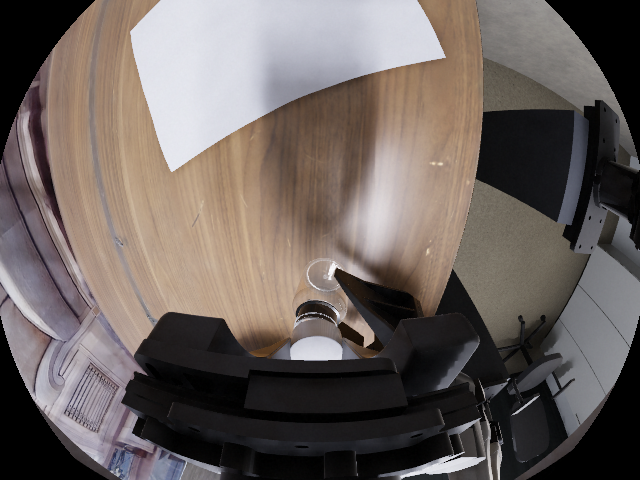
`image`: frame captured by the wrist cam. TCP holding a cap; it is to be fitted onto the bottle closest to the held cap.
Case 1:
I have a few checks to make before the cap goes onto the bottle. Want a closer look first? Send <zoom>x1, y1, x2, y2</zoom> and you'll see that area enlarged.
<zoom>270, 290, 370, 390</zoom>
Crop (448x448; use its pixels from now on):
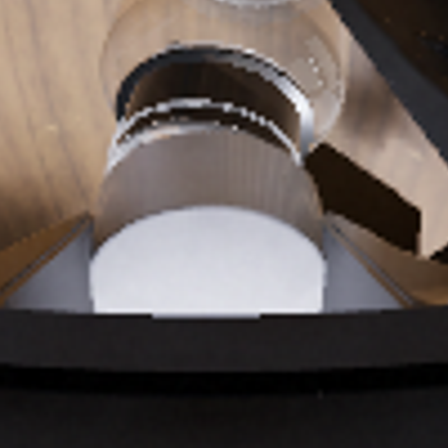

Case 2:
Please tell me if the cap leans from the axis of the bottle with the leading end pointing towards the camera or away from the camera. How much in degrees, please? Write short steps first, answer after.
Leading end at (212, 215)
10 mm back along its center line: (212, 257)
If it were straight, that would be at (204, 262)
The difference has a component of 5.4 px towards the camera
At about 3.59 px/mm, that's 5.4 / 3.59 = 1.5 mm
Its tail end leans asin(1.5 / 10) = 9° that way, so its leading end points away from the camera
Answer: 9 degrees away

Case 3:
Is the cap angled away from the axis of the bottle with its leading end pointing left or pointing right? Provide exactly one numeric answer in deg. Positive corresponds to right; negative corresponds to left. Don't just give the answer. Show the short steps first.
Leading end at (212, 215)
10 mm back along its center line: (212, 257)
If it were straight, that would be at (204, 262)
The difference has a component of 7.8 px right
At about 6.34 px/mm, that's 7.8 / 6.34 = 1.2 mm
Its tail end leans asin(1.2 / 10) = 7° that way, so its leading end points left
Answer: -7

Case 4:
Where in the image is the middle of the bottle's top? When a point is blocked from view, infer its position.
(200, 193)

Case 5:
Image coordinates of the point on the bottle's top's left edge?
(103, 175)

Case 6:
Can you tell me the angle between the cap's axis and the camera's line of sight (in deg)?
43

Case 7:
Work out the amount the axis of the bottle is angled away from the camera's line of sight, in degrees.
51

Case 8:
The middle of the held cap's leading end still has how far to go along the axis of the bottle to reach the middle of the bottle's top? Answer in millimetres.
4.4 mm

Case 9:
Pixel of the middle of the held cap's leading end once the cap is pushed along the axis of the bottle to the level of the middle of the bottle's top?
(215, 195)

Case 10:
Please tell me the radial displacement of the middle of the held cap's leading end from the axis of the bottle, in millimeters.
2.7
